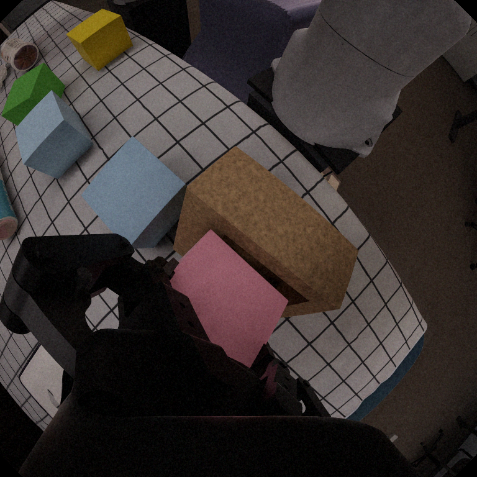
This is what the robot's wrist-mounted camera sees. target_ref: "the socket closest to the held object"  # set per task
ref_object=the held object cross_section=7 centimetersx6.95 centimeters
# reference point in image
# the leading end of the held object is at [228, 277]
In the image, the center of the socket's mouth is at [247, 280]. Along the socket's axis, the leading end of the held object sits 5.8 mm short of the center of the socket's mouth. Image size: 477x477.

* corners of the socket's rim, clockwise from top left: [223, 232], [309, 301], [262, 310], [201, 263]
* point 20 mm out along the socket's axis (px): [233, 302]
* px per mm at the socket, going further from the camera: 0.5
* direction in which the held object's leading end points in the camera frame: [0.50, -0.65, 0.57]
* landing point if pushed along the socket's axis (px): [232, 271]
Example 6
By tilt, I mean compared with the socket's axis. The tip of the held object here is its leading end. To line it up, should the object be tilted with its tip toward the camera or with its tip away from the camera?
Tilt it 5° with its tip toward the camera.
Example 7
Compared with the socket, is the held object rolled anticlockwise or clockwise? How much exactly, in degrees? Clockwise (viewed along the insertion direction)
clockwise, 8°
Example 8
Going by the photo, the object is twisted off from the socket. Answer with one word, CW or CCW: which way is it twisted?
CW
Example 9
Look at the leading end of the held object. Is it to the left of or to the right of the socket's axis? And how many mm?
left, 13 mm
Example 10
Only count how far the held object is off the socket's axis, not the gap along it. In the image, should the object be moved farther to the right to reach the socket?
Yes
